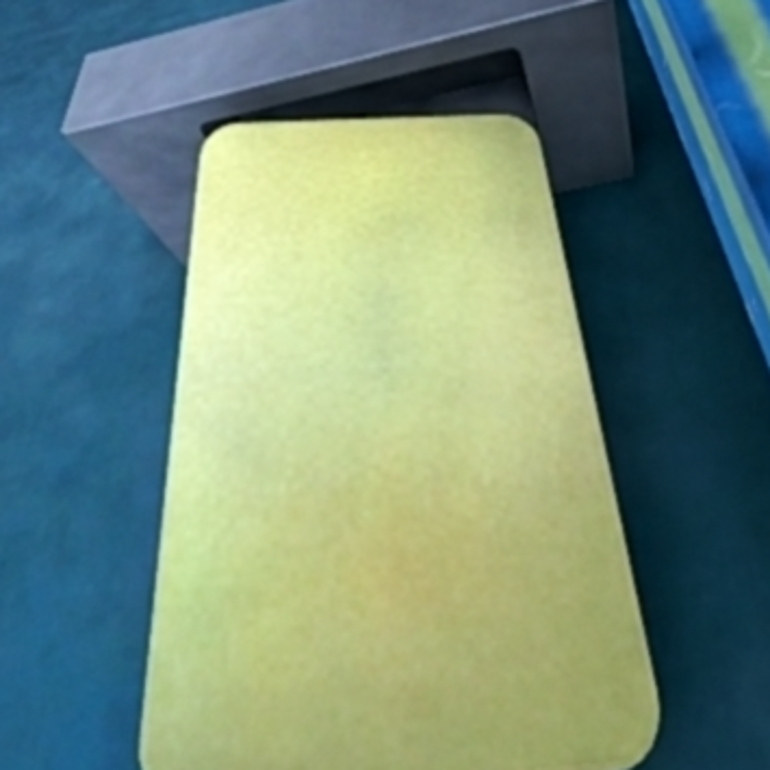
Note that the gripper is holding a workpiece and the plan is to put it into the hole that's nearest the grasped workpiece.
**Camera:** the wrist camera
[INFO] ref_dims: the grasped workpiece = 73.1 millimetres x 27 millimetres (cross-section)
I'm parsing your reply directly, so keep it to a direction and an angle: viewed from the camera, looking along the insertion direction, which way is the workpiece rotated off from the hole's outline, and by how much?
clockwise 18°
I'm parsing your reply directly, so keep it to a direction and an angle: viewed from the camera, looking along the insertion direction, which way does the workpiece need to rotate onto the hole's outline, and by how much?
counterclockwise 18°
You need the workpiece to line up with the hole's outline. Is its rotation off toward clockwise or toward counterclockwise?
It's off toward clockwise.
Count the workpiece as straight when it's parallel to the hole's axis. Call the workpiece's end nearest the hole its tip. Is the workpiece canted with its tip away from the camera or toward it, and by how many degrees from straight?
Tip toward the camera, 7°
